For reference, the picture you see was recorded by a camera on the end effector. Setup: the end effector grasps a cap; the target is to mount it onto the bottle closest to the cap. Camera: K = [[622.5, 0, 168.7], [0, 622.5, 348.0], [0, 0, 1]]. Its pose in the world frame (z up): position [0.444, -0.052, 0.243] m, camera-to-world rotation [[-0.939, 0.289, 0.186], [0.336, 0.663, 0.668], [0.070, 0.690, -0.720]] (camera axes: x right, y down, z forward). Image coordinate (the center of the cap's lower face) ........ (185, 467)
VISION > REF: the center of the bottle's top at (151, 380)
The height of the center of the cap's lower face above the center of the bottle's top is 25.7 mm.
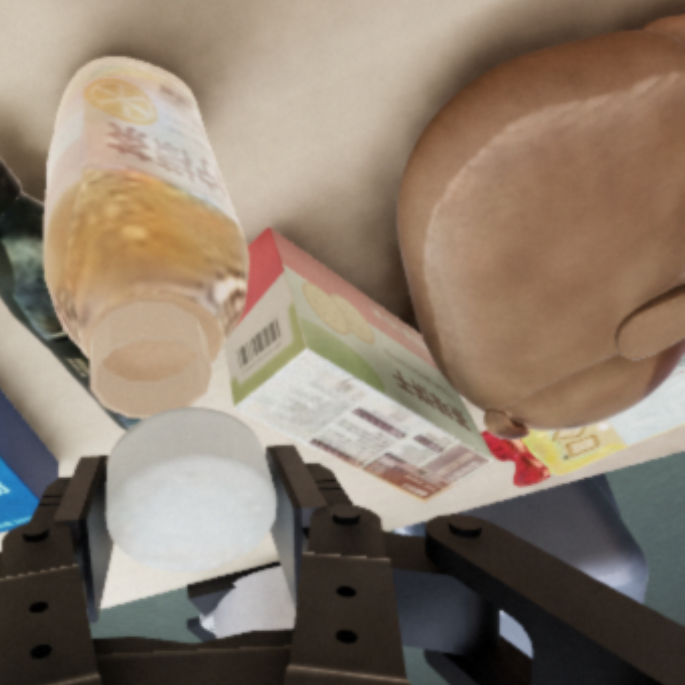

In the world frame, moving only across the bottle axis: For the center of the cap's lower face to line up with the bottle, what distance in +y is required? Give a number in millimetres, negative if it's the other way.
-6.5

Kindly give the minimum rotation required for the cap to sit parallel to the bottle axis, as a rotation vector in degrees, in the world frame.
[-9, 4, 0]

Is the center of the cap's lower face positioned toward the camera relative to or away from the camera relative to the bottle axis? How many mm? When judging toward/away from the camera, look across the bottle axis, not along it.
away, 4.7 mm

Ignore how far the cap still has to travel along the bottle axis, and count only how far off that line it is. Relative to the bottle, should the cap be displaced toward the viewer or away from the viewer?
Toward the viewer

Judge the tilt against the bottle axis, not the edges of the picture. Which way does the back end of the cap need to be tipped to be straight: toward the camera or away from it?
The back end needs to be tipped away from the camera.

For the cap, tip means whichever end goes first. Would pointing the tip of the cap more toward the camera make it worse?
No

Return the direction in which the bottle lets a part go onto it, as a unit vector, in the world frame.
[0.00, 0.00, -1.00]

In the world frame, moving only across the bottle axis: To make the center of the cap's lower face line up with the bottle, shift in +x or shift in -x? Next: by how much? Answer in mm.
+x, 5.3 mm
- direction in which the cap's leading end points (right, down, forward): [-0.07, -0.55, 0.83]
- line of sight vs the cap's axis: 44.8°
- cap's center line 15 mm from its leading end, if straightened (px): (191, 521)
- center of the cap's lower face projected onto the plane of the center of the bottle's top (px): (177, 389)
